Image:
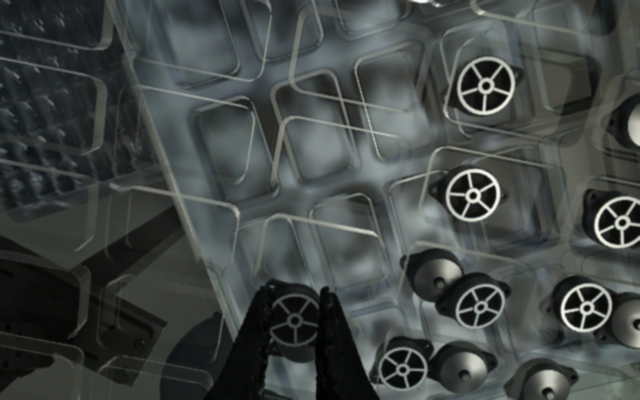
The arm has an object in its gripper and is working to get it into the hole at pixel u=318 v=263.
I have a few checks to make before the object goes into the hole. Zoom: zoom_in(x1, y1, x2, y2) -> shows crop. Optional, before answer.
zoom_in(200, 130, 470, 400)
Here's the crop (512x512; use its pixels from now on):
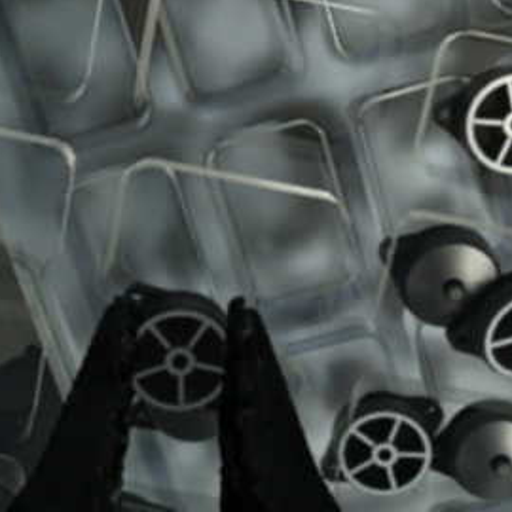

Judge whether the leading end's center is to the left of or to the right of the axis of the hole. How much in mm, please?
left, 5.7 mm

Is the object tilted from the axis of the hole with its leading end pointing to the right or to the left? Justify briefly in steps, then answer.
Leading end at (179,344)
10 mm back along its center line: (180,371)
If it were straight, that would be at (173,373)
The difference has a component of 6.5 px to the right
At about 6.36 px/mm, that's 6.5 / 6.36 = 1.0 mm
Its tail end leans asin(1.0 / 10) = 6° that way, so its leading end points to the left
Final answer: left

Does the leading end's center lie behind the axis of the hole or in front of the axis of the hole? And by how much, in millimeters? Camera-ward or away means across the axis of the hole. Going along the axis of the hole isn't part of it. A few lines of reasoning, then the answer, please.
Leading end at (179,344), hole at (225,253)
Gap along the axis ≈ 8.7 mm
Pushed straight in, it lands at (183,322)
Its miss has a component of 73.5 px away from the viewer
Scale that way ≈ 5.29 px/mm
Offset = 73.5 / 5.29 = 13.9 mm
Final answer: behind, 13.9 mm

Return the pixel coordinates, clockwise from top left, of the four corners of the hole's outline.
(119,158), (359,205), (326,344), (95,300)

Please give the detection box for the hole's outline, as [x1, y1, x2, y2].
[95, 158, 359, 344]

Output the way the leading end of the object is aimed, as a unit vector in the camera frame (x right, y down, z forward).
[-0.08, -0.18, 0.98]

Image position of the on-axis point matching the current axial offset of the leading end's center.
(223,272)
